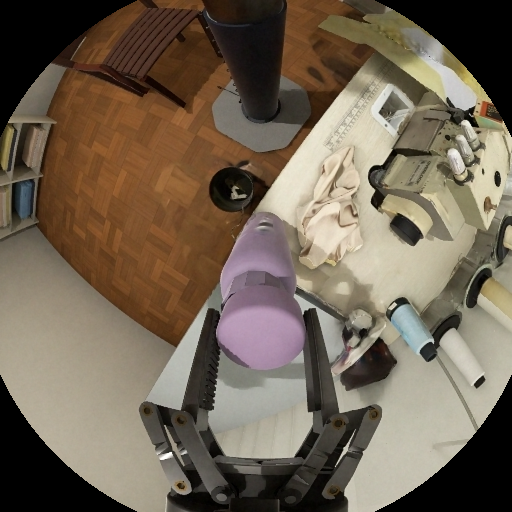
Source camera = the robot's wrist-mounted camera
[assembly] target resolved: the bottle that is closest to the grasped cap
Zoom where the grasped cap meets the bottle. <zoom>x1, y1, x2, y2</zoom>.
<zoom>200, 240, 340, 380</zoom>
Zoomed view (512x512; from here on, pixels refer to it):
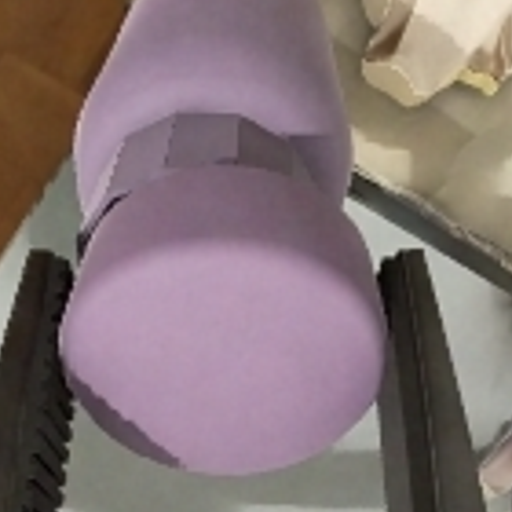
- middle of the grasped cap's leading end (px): x=227, y=286
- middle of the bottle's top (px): x=198, y=274
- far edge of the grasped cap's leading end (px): x=216, y=384
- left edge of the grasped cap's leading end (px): x=84, y=271
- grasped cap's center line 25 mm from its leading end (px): x=223, y=378
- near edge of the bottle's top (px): x=207, y=168
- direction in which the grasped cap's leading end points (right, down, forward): [0.05, -0.34, 0.94]
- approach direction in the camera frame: [0.07, -0.38, 0.92]
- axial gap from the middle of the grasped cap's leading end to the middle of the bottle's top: 3.2 mm
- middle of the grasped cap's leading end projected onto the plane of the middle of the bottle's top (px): x=228, y=276
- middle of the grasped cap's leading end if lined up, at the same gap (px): x=197, y=284
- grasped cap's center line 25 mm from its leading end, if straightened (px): x=220, y=382
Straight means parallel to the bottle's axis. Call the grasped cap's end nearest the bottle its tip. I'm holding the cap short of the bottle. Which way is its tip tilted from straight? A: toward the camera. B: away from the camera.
B
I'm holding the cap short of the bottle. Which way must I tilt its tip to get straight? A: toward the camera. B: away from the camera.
A
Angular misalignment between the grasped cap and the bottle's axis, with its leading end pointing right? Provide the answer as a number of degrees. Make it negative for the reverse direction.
-1
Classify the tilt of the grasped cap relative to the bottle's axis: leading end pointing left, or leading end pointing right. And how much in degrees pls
left, 1 degree
